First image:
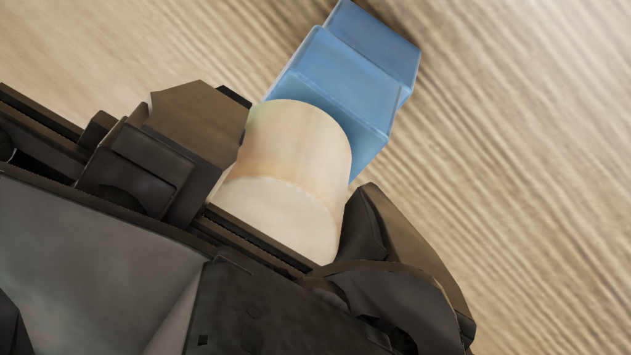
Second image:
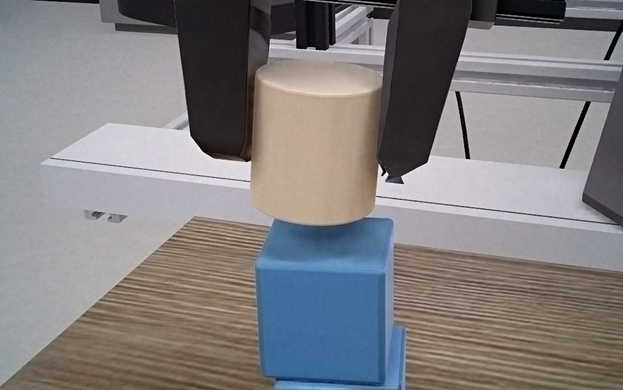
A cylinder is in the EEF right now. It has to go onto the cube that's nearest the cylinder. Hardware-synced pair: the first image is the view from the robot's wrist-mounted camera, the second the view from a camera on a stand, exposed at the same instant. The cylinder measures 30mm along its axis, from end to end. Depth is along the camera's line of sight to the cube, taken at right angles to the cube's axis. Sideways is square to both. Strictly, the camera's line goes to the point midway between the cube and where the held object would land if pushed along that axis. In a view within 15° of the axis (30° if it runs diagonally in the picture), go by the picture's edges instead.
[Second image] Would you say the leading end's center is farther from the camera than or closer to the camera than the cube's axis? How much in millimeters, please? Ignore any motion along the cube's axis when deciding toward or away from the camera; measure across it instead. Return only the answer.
1 mm farther

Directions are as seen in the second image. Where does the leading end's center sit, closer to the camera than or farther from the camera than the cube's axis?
farther

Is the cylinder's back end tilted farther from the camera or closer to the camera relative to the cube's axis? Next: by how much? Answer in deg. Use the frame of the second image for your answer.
1° farther

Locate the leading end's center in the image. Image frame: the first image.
(289, 153)

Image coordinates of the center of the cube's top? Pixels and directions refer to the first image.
(307, 144)

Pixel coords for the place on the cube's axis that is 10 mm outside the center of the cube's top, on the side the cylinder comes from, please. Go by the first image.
(297, 166)

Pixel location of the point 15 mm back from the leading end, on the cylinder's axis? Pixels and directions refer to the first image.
(278, 192)

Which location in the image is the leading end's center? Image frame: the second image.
(312, 201)

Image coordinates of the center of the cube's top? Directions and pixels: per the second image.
(326, 239)

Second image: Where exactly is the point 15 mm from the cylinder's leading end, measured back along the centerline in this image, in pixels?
(316, 139)

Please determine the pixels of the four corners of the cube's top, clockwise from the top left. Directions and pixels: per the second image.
(275, 212), (394, 216), (385, 270), (251, 264)

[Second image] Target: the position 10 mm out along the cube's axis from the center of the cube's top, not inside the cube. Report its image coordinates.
(325, 199)

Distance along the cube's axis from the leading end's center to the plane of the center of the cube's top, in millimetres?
9 mm

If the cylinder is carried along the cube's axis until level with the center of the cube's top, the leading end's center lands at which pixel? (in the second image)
(313, 237)

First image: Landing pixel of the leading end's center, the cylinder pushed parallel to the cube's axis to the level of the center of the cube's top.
(298, 134)
